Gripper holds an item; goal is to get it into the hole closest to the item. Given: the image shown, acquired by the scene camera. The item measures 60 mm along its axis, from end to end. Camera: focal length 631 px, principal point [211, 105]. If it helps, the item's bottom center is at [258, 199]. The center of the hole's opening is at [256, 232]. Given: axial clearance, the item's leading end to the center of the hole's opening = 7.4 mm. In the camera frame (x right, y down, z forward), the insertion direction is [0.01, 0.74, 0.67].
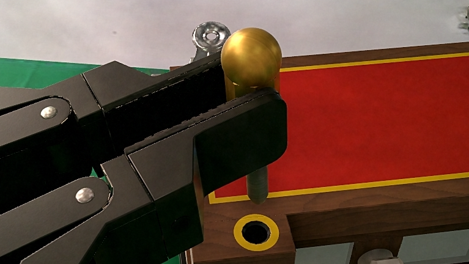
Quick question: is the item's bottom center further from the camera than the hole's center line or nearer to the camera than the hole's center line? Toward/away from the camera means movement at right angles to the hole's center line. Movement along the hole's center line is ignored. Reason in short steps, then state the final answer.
Bottom at [258, 199], hole at [256, 232]
Gap along the axis ≈ 7.4 mm
Pushed straight in, it lands at [257, 215]
Its miss has a component of 16.7 px further from the camera
Scale that way ≈ 2.77 px/mm
Offset = 16.7 / 2.77 = 6.0 mm
Answer: Further
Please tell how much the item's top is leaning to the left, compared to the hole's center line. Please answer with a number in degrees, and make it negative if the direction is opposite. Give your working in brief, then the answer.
Bottom at [258, 199]
50 mm back along its center line: [251, 68]
If it were straight, that would be at [266, 61]
The difference has a component of 14.5 px to the left
At about 4.31 px/mm, that's 14.5 / 4.31 = 3.4 mm
Its top leans asin(3.4 / 50) = 4° that way, so its bottom points to the right
Answer: 4
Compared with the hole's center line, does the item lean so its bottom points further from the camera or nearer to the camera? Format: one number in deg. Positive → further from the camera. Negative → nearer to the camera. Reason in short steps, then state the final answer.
Bottom at [258, 199]
50 mm back along its center line: [251, 68]
If it were straight, that would be at [266, 61]
The difference has a component of 7.0 px nearer to the camera
At about 2.66 px/mm, that's 7.0 / 2.66 = 2.6 mm
Its top leans asin(2.6 / 50) = 3° that way, so its bottom points further from the camera
Answer: 3
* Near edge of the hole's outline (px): [255, 242]
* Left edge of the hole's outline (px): [243, 231]
